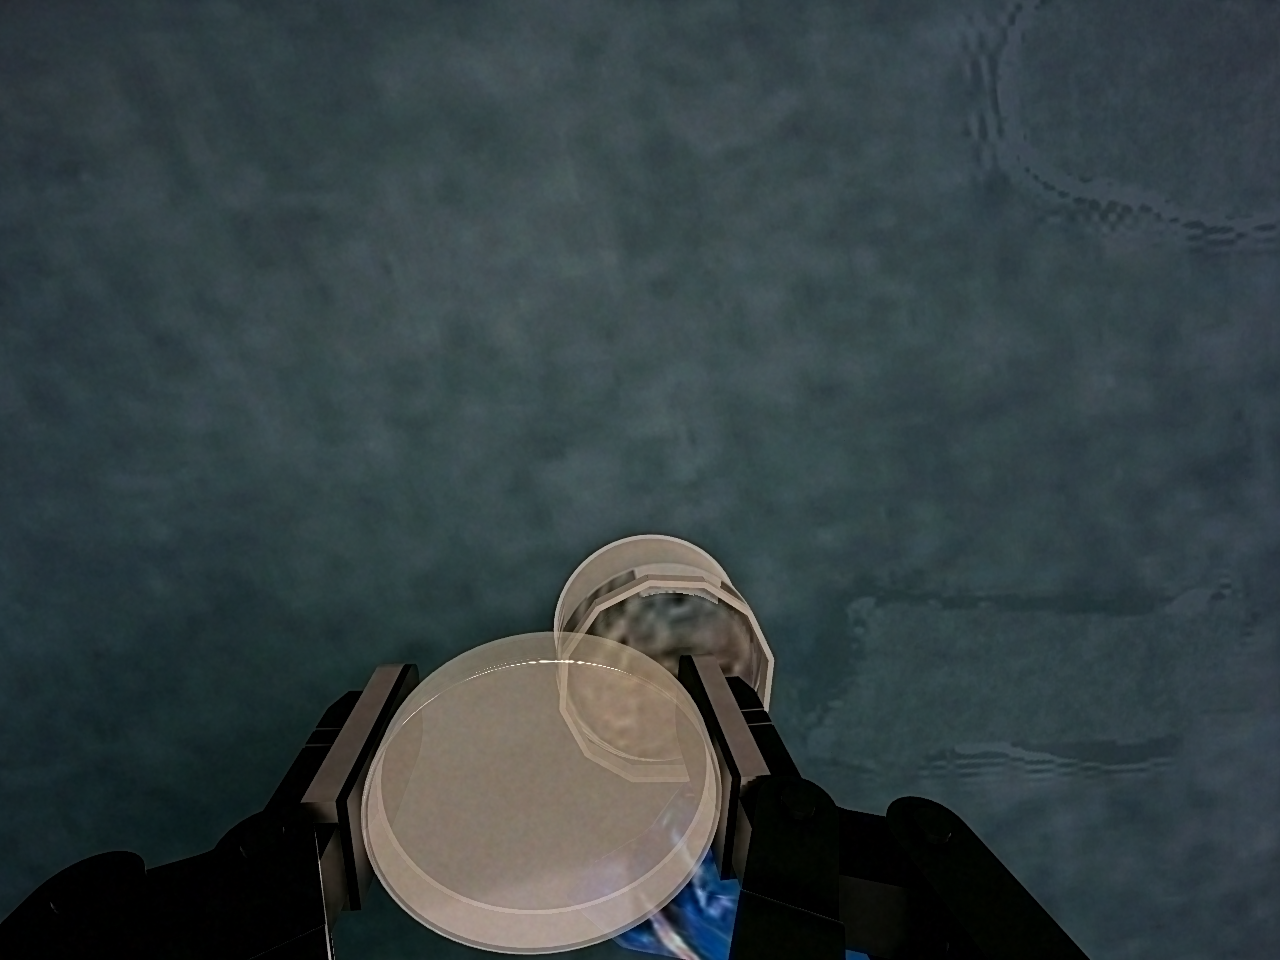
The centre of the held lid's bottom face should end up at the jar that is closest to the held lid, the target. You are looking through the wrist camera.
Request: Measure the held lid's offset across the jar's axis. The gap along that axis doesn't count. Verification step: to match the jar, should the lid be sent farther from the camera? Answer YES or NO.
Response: YES
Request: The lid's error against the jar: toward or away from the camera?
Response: Toward
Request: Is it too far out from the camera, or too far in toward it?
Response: Too far in toward the camera, 4 mm.
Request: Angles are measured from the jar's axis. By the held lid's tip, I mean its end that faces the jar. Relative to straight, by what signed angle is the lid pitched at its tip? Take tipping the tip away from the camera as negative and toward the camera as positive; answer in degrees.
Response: +6°
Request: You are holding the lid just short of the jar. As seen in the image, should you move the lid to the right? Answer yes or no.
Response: Yes
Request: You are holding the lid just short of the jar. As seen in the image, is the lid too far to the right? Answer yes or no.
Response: No
